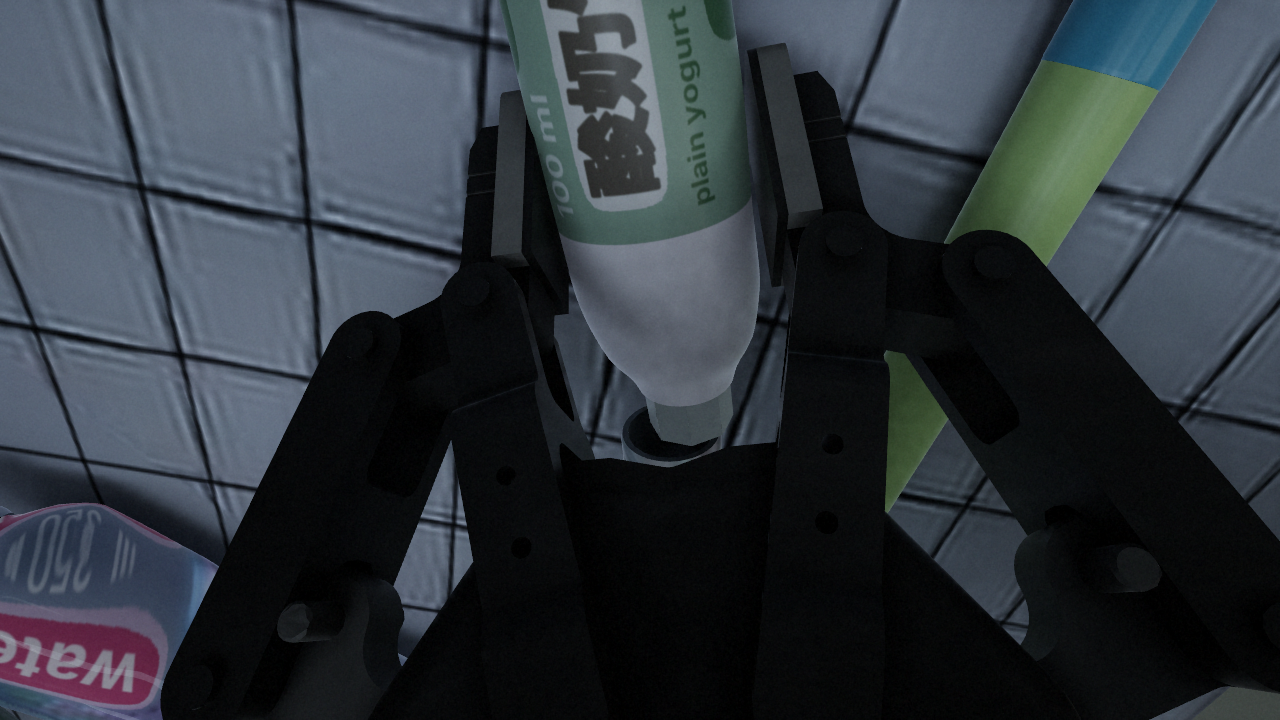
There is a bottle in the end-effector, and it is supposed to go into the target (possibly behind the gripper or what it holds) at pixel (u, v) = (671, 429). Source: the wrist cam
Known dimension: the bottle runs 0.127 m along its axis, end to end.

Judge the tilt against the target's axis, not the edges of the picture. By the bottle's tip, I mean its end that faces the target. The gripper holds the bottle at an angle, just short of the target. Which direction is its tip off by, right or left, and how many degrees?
Right, 5.2 degrees
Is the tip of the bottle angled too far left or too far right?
Too far right
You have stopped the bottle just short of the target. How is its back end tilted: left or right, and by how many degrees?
Left, 5.2°
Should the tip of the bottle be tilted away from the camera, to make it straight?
No
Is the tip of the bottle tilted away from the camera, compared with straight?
Yes
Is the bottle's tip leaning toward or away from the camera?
It's leaning away from the camera.
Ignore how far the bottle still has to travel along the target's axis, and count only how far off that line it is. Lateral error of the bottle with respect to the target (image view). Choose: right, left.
Right
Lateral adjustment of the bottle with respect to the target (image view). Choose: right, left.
Left
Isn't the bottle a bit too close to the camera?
Yes
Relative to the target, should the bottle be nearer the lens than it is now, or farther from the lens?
Farther
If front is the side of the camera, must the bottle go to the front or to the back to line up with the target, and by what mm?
To the back, 2.6 mm.
